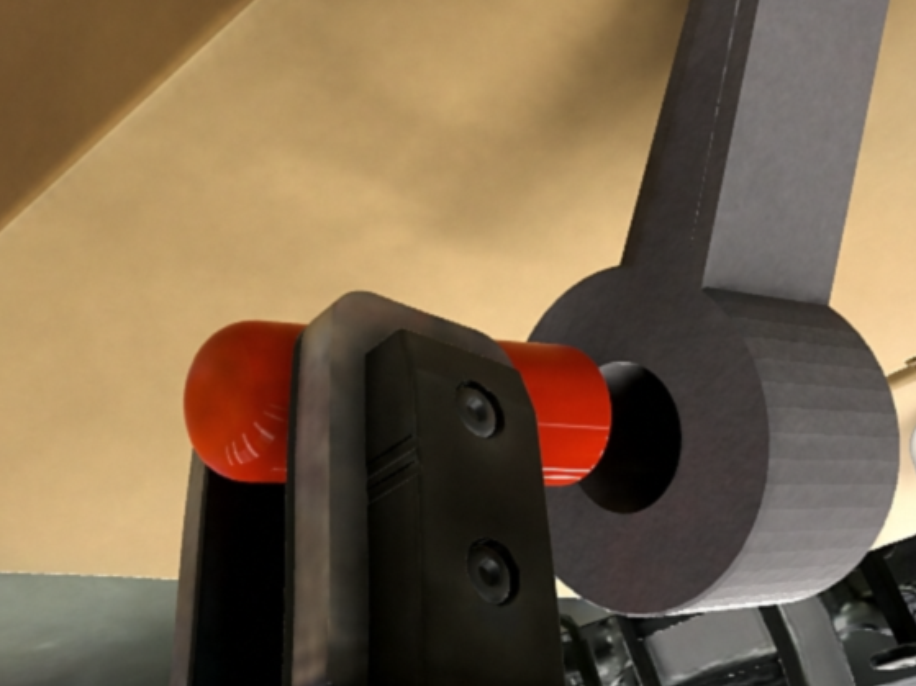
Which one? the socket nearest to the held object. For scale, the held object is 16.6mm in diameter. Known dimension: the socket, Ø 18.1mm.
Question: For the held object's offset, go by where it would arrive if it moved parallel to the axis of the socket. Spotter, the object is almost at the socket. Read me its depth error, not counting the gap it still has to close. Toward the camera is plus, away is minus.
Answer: -3.6 mm
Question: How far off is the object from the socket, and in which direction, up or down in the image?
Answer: 2.3 mm up
